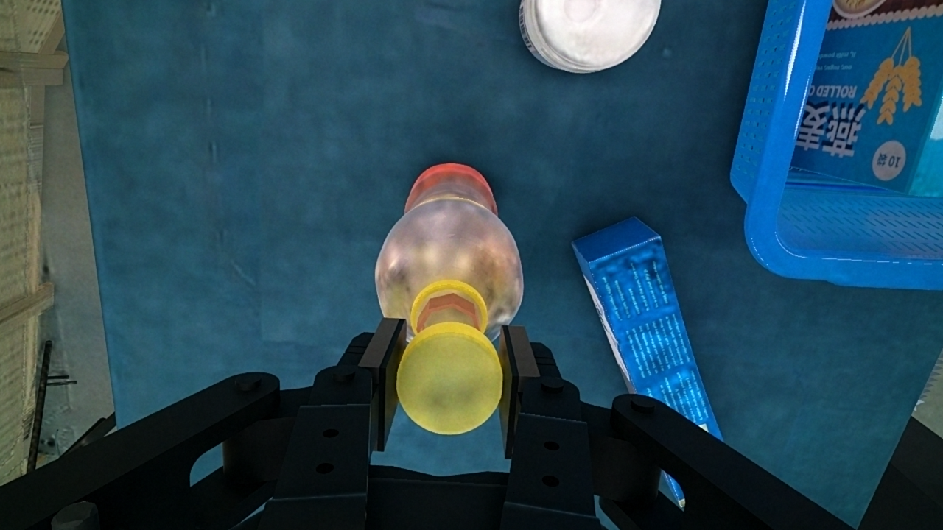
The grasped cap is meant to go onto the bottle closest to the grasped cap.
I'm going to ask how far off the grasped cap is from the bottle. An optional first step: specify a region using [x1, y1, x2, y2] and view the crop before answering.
[350, 220, 580, 450]
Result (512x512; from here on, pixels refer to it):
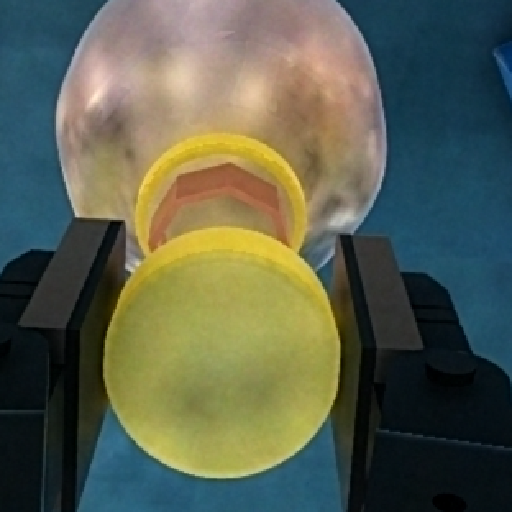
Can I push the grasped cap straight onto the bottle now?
No. Swing the grasped cap's rear end 13 degrees farther from the camera, pivoting on its leading end. Shift the grasped cap 7 mm farther from the camera. Then slide it straight on.
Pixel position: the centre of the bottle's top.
[220, 252]
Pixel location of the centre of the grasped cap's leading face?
[223, 332]
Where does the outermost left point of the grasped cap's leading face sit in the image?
[113, 331]
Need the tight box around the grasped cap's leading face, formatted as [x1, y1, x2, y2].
[113, 224, 333, 437]
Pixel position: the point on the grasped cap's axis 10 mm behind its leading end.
[222, 357]
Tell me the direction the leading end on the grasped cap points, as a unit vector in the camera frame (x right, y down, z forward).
[-0.03, -0.11, 0.99]
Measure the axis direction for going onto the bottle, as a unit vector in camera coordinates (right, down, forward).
[-0.03, -0.34, 0.94]
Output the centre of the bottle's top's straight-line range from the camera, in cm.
19.4 cm
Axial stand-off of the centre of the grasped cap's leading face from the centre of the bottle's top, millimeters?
37 mm
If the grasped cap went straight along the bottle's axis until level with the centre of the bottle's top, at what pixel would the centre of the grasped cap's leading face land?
[225, 213]
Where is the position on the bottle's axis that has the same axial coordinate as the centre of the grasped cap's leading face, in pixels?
[217, 378]
